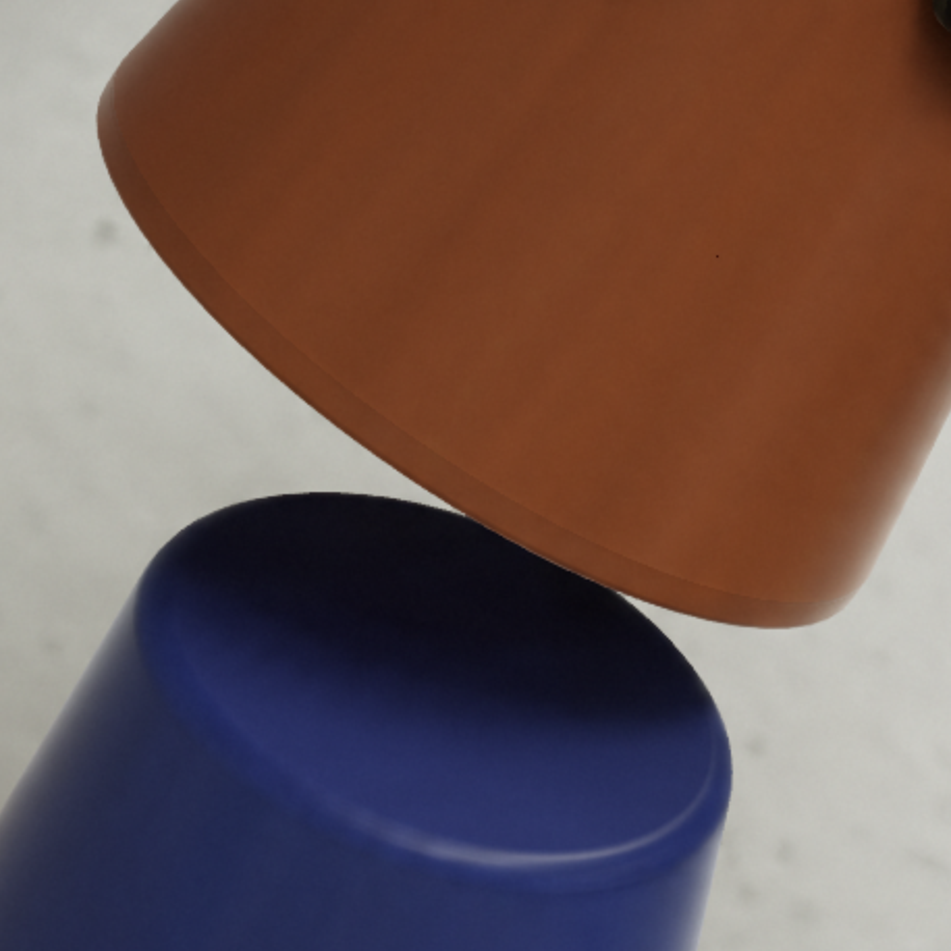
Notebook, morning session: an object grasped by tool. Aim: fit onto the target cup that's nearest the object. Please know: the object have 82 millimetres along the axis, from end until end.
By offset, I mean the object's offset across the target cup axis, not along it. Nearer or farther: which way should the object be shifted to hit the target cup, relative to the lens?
Nearer
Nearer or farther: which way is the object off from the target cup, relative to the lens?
Farther
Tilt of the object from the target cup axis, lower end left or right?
left
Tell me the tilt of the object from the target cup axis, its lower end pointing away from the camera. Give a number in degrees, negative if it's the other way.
-11
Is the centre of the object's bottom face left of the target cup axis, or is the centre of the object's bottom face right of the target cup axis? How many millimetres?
left, 7.2 mm
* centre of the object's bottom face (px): x=479, y=344
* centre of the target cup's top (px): x=442, y=669
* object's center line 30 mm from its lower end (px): x=669, y=68
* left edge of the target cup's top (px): x=153, y=556
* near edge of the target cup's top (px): x=381, y=831
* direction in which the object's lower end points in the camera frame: [-0.55, 0.77, 0.33]
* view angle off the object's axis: 71°
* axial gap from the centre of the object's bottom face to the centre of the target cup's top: 18.3 mm
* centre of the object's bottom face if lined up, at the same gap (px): x=510, y=498
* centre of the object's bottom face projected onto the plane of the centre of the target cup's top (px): x=414, y=512
